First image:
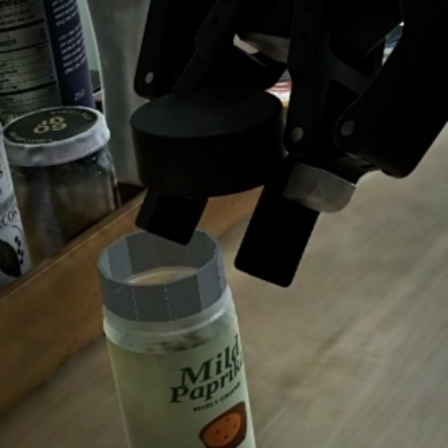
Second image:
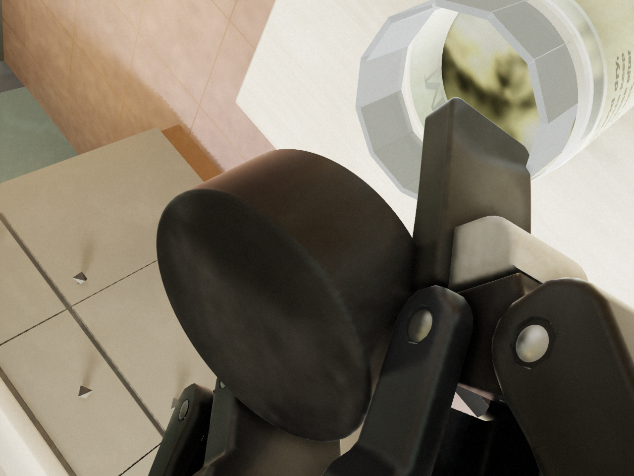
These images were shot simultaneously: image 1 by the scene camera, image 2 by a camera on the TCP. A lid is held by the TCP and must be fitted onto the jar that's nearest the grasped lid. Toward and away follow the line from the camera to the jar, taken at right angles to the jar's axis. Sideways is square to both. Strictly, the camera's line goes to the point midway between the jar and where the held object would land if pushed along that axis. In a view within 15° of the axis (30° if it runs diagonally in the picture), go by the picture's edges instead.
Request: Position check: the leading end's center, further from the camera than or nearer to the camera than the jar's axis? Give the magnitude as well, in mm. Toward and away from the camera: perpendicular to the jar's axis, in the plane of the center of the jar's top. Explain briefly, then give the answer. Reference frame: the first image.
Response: The first image: leading end at (213, 168), jar at (158, 254)
The second image: leading end at (322, 269), jar at (439, 115)
Let g be the gap along the axis, d the offset away from the first image's camera, and s the offset to the right in the first image
s ≈ 22.0 mm
In the first image it looks 24.5 mm out along the axis: 0.88 g + 0.47 d - 0.02 s = 24.5
In the second image it looks 31.7 mm out along the axis: 0.57 g - 0.7 d + 0.43 s = 31.7
Solving: g = 31.6 mm, d = -6.1 mm
Answer: 6.1 mm nearer

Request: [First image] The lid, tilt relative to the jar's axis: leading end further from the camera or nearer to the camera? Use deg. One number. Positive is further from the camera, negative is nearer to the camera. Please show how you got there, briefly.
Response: Leading end at (213, 168)
20 mm back along its center line: (206, 109)
If it were straight, that would be at (205, 110)
The difference has a component of 0.8 px further from the camera
At about 1.14 px/mm, that's 0.8 / 1.14 = 0.7 mm
Its rear end leans asin(0.7 / 20) = 2° that way, so its leading end points nearer to the camera
Answer: -2
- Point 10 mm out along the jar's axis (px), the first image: (154, 228)
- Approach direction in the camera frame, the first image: [0.14, 0.88, 0.46]
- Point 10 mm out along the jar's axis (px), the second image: (411, 129)
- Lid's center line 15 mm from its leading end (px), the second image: (268, 310)
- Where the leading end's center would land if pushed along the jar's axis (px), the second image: (413, 206)
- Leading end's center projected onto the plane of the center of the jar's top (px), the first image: (224, 253)

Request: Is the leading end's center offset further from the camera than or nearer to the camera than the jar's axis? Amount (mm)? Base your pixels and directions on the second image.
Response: 18.3 mm further

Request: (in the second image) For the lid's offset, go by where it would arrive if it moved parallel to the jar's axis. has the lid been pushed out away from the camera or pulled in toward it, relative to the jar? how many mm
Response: pushed out away from the camera, 18.3 mm
